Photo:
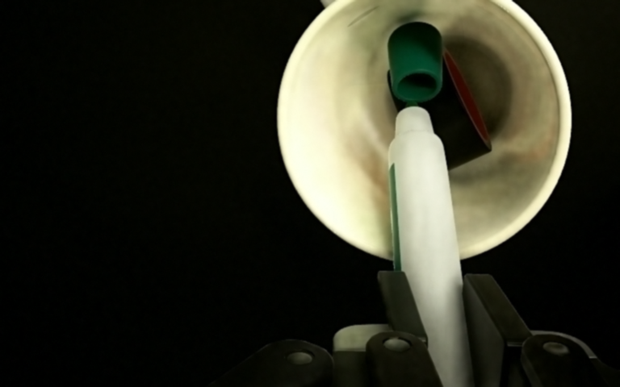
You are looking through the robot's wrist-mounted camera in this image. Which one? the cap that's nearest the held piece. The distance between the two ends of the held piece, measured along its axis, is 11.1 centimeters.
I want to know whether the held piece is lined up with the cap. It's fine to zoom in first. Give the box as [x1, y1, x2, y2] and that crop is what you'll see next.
[340, 50, 510, 220]
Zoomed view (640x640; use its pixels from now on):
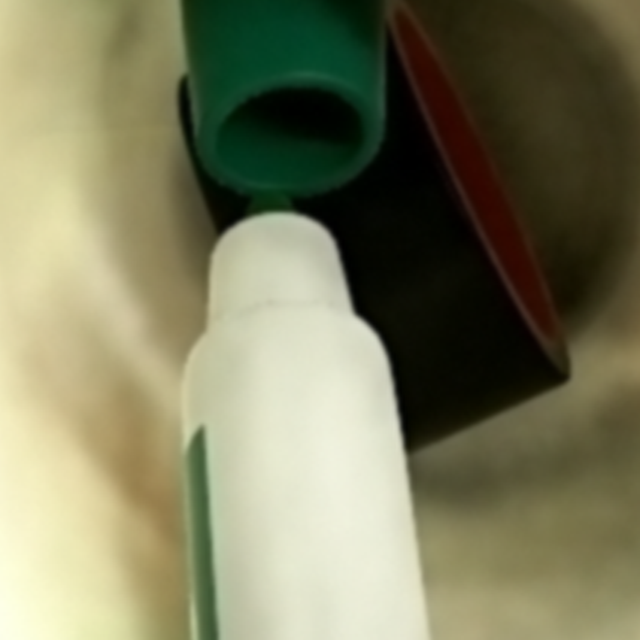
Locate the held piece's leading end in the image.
(268, 202)
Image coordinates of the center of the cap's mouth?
(289, 140)
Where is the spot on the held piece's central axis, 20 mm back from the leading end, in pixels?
(284, 361)
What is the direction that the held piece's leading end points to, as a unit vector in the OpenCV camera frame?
[0.04, -0.76, 0.64]
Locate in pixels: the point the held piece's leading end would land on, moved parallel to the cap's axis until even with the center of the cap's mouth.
(268, 171)
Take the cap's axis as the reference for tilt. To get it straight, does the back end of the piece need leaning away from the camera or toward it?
Away from the camera
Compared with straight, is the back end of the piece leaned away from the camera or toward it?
Toward the camera
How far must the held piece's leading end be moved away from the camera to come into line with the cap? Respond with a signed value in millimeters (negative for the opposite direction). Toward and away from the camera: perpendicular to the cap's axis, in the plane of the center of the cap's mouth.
-3.9
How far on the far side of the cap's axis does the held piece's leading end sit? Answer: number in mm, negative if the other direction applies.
3.9
